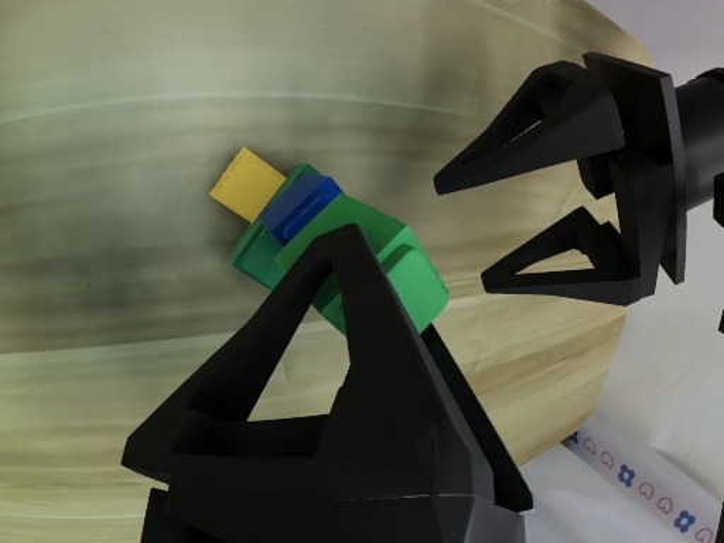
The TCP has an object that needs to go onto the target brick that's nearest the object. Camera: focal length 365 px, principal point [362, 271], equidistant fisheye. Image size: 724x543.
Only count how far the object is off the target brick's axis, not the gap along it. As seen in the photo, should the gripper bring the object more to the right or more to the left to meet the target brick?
It should bring it more to the right.

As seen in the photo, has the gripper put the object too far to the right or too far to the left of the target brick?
It has put it too far to the left.

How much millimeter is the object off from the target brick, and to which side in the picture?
3 mm to the left

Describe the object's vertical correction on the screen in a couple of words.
Move it up

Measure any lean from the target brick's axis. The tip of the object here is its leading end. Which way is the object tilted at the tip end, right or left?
Left

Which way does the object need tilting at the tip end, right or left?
Right

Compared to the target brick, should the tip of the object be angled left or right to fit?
Right.

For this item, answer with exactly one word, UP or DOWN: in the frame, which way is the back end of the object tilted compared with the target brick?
DOWN
